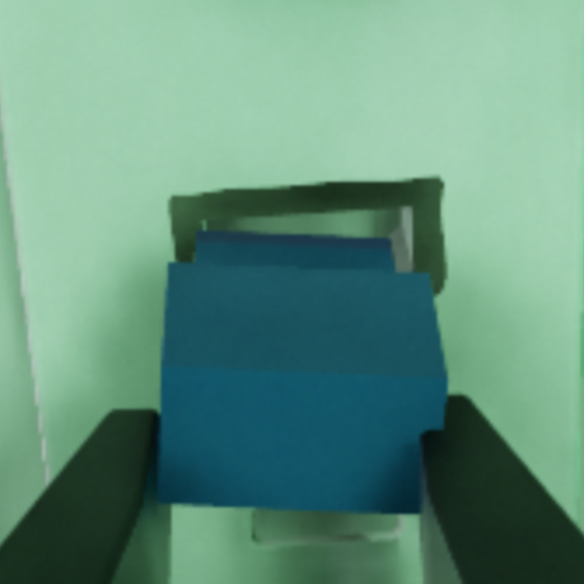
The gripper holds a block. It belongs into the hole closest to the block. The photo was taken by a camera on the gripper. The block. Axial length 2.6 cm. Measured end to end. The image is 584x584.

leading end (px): (290, 274)
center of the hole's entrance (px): (309, 265)
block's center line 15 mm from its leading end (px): (295, 362)
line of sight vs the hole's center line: 24°
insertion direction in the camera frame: [0.02, -0.44, 0.90]
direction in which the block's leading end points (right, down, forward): [0.04, -0.50, 0.87]
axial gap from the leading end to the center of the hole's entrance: 2.4 mm
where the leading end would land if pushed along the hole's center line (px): (289, 263)

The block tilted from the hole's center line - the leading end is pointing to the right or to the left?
right

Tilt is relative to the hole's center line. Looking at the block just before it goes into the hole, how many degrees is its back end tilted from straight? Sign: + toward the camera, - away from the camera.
-4°

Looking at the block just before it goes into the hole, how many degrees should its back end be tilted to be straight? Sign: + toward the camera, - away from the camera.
+4°

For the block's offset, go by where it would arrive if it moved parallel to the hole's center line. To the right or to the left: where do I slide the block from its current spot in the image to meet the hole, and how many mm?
To the right, 1.7 mm

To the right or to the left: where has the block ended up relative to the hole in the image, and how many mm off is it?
To the left, 1.7 mm
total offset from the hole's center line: 1.8 mm
